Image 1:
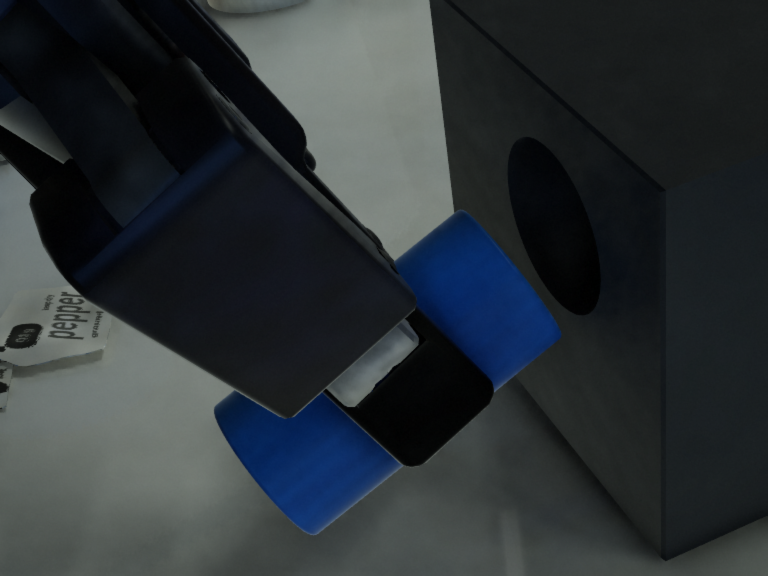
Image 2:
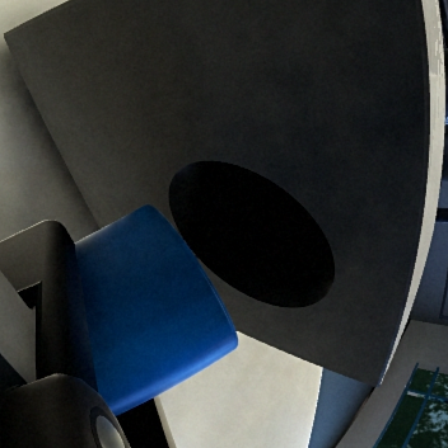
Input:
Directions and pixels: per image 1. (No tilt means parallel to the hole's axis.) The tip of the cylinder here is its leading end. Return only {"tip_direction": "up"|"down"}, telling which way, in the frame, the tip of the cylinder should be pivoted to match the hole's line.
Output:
{"tip_direction": "down"}
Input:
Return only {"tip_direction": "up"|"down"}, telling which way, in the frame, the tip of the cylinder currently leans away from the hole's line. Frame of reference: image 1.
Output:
{"tip_direction": "up"}
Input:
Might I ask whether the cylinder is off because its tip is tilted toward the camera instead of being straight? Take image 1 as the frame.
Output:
Yes
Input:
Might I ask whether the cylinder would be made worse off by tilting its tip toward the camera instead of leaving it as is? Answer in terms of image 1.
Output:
Yes
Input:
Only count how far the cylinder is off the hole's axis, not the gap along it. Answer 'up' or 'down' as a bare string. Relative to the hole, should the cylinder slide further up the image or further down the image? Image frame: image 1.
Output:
up
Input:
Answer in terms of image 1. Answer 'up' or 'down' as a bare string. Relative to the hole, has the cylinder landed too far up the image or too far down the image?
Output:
down
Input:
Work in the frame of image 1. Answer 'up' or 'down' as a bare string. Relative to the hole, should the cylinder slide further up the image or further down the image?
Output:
up
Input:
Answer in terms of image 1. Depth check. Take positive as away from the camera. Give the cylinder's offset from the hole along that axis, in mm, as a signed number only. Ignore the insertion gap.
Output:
+2.4
